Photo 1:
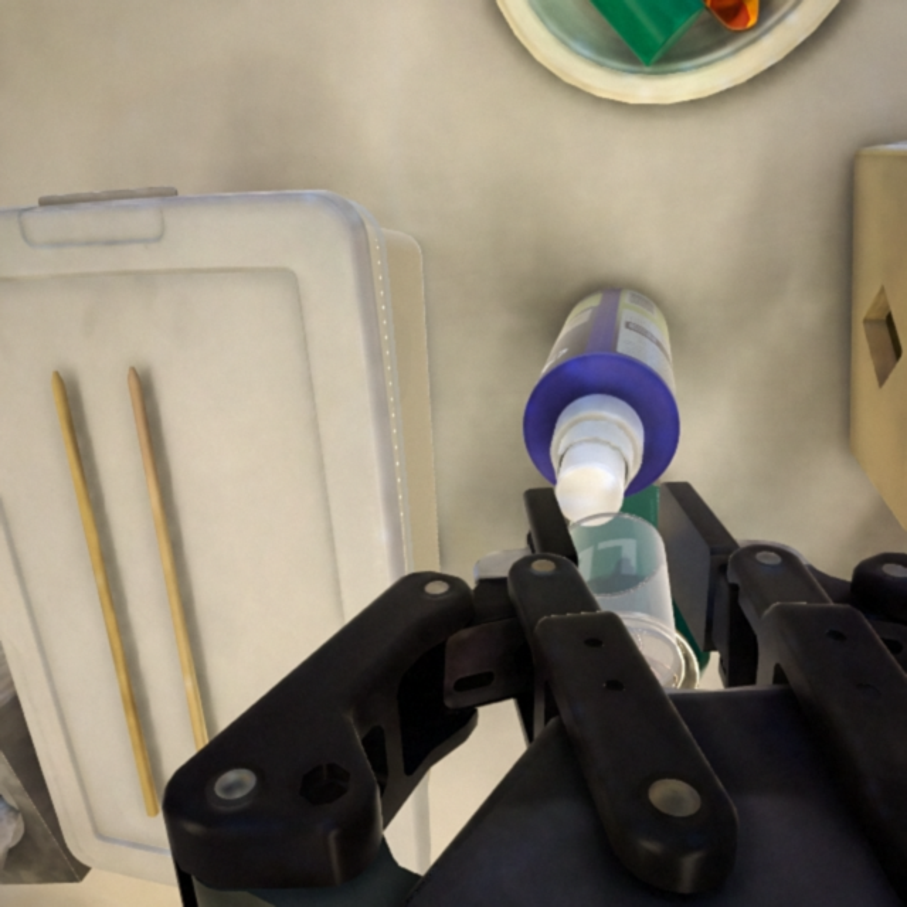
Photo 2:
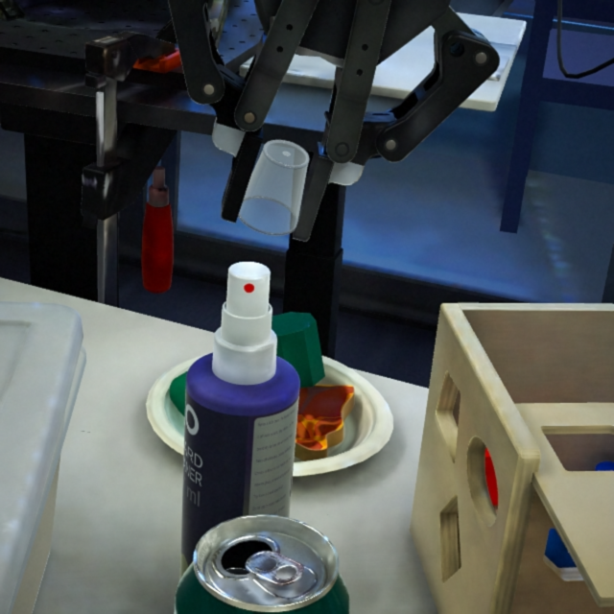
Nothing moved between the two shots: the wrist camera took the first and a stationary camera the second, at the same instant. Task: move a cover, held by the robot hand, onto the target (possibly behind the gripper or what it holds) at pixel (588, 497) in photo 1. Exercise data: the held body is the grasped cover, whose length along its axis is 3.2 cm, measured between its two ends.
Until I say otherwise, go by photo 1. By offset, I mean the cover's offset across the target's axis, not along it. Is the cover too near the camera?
No
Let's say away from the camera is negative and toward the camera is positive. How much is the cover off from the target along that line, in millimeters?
-2.1 mm
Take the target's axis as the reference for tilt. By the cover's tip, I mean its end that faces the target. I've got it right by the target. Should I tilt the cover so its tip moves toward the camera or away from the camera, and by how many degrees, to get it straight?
Tip away from the camera, 12°
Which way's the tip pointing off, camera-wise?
Toward the camera.
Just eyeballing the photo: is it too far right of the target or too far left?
It's too far right.
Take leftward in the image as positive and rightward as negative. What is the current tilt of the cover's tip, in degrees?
12°
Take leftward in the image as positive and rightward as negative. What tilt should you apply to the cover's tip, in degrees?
-12°
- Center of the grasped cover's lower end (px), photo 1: (606, 555)
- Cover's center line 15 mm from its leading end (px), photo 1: (617, 603)
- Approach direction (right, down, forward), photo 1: [0.23, -0.36, 0.90]
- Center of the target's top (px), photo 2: (249, 269)
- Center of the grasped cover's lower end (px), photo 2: (266, 216)
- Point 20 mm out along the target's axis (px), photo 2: (251, 225)
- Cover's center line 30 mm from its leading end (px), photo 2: (285, 156)
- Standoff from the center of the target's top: 25.6 mm
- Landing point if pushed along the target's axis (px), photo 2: (263, 273)
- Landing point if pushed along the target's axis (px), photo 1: (611, 507)
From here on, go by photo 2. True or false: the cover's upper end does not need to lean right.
true
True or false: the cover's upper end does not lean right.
false
